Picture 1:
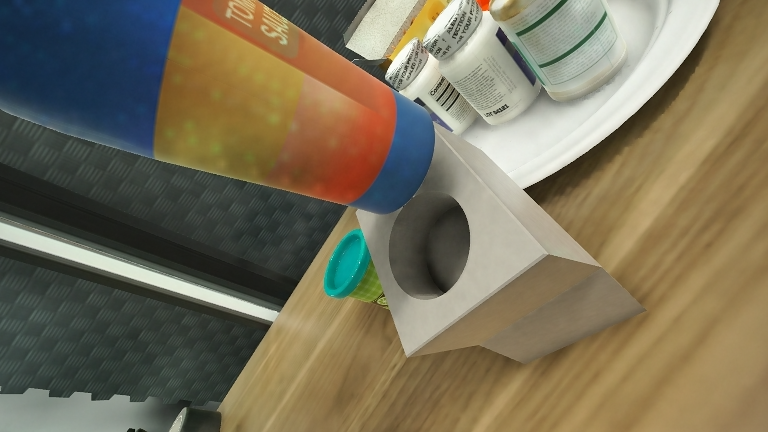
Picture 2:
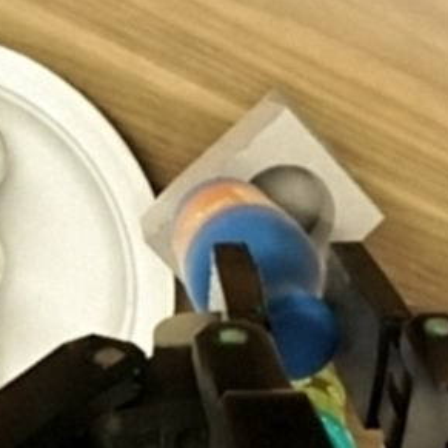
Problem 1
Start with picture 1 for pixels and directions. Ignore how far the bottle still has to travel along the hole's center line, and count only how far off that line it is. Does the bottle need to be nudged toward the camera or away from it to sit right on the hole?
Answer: Toward it
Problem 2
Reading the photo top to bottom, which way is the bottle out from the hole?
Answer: Toward the top
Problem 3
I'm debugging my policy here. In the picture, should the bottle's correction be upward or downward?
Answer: Downward
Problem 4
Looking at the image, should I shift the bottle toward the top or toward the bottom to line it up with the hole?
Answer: Shift it toward the bottom of the image.
